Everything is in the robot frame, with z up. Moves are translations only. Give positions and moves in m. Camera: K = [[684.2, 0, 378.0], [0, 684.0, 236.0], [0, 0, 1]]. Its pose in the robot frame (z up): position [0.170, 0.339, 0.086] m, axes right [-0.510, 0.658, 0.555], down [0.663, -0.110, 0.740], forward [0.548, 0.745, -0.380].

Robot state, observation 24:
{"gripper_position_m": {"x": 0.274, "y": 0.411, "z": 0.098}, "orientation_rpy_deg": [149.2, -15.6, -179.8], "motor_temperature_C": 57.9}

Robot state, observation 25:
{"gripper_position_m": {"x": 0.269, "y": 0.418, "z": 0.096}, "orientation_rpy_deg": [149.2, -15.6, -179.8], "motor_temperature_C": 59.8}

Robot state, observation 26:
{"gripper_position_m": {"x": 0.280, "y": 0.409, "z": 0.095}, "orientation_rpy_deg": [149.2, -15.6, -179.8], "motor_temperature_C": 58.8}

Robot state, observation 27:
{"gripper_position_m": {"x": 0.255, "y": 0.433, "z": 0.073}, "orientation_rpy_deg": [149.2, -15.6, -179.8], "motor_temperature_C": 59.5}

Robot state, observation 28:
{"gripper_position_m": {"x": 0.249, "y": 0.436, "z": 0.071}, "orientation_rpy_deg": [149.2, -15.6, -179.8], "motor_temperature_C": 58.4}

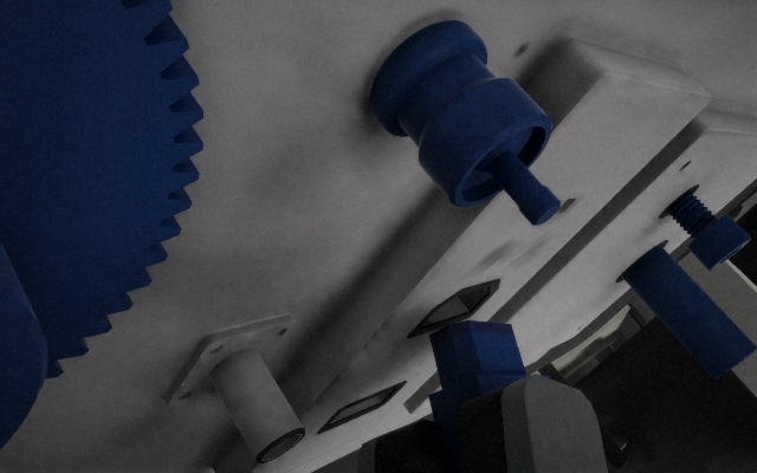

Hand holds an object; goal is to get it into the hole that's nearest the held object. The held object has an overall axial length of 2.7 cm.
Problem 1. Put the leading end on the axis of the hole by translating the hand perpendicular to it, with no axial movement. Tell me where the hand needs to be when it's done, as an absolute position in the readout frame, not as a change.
{"x": 0.249, "y": 0.436, "z": 0.071}

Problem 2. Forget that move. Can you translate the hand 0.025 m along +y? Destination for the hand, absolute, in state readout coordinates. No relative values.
{"x": 0.249, "y": 0.461, "z": 0.071}
